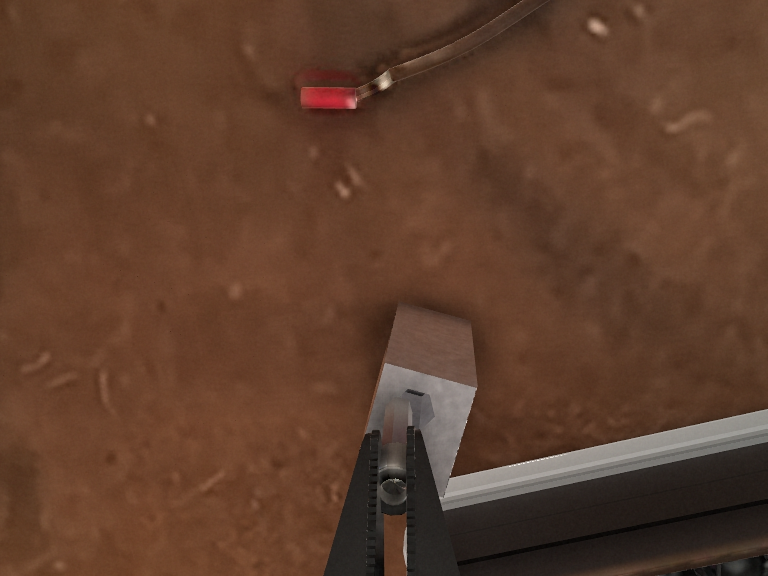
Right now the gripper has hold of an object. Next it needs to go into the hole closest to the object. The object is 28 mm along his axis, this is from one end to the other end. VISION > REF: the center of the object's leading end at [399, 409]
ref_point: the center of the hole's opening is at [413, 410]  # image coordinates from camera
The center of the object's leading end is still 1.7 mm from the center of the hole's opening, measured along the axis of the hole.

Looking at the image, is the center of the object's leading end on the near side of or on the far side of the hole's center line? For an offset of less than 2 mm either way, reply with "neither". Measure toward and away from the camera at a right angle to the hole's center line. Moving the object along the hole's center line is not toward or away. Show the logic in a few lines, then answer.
Leading end at [399, 409], hole at [413, 410]
Gap along the axis ≈ 1.7 mm
Pushed straight in, it lands at [399, 405]
Its miss has a component of 3.1 px to the near side
Scale that way ≈ 5.59 px/mm
Offset = 3.1 / 5.59 = 0.6 mm
Answer: neither
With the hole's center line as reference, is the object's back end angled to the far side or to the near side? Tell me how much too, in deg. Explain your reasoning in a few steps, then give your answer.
If it were straight, the object would be seen about 22° from end-on
It's seen about 23° from end-on
Its back end leans 23 - 22 = 1° to the far side, so its leading end points to the near side
Answer: Far side, 1°
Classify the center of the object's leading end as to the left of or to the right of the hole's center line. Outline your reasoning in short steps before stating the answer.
Leading end at [399, 409], hole at [413, 410]
Gap along the axis ≈ 1.7 mm
Pushed straight in, it lands at [399, 405]
Its miss has a component of 14.3 px left
Scale that way ≈ 5.96 px/mm
Offset = 14.3 / 5.96 = 2.4 mm
Answer: Left
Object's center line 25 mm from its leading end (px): [394, 480]
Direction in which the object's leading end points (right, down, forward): [0.04, -0.24, 0.97]
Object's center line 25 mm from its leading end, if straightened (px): [388, 477]
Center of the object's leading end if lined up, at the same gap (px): [412, 414]
